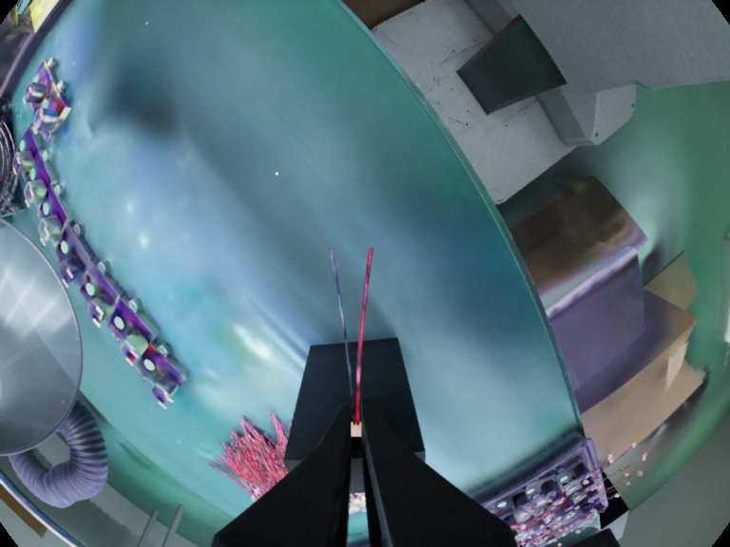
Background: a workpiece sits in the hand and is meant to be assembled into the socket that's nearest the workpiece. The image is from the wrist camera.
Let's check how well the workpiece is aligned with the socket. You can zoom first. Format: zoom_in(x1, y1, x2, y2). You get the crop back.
zoom_in(310, 370, 420, 480)
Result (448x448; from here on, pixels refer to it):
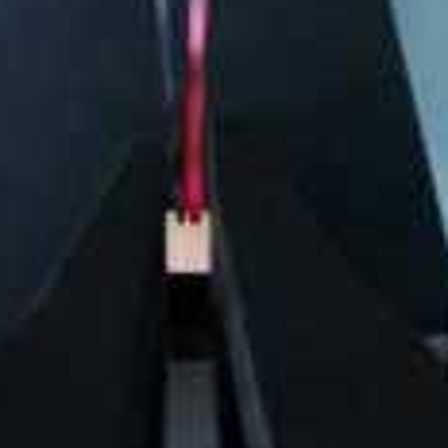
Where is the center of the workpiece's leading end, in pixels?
(189, 262)
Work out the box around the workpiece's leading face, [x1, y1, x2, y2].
[166, 251, 212, 274]
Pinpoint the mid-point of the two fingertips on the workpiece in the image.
(187, 177)
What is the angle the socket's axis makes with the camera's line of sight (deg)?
41°
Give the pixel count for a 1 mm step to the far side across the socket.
7.6
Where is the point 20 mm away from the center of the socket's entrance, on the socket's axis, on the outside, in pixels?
(166, 156)
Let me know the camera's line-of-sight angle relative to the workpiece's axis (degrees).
43°
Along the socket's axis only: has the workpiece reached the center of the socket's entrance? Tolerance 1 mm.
no
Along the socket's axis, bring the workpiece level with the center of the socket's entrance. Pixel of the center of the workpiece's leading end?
(194, 287)
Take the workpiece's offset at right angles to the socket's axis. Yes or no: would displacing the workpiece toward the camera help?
Yes
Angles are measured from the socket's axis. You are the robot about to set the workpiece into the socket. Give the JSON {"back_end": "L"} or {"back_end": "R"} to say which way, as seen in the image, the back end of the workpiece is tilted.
{"back_end": "R"}
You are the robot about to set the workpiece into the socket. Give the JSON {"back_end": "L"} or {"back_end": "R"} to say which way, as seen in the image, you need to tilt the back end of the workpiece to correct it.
{"back_end": "L"}
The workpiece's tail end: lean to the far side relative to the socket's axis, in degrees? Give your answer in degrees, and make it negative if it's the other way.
0
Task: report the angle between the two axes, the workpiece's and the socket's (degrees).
6°
